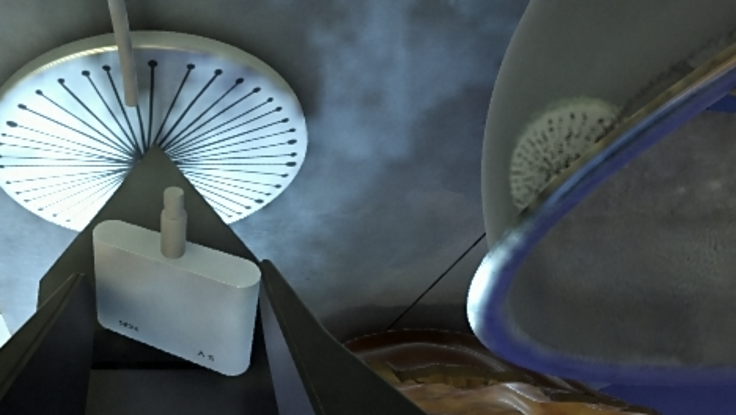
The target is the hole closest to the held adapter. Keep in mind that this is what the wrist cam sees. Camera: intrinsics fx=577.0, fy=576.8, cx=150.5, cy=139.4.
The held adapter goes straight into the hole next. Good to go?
Not yet. Tilt the held adapter's back end 6 degrees right and 22 degrees toward the camera, pivoting on its leading end. Roll it 27 degrees counterclockwise, as seen from its back end. Shift the held adapter 2 mm left and 1 mm toward the camera. Then slide it straight in.

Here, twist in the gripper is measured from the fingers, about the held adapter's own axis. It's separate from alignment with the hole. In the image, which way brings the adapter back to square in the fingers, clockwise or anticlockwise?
anticlockwise

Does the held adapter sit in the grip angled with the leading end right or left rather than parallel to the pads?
Left
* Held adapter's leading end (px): (170,337)
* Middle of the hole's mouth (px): (160,349)
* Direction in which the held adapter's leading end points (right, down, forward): [-0.01, 0.87, 0.49]
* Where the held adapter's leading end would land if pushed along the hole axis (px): (168,346)
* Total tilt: 23 degrees
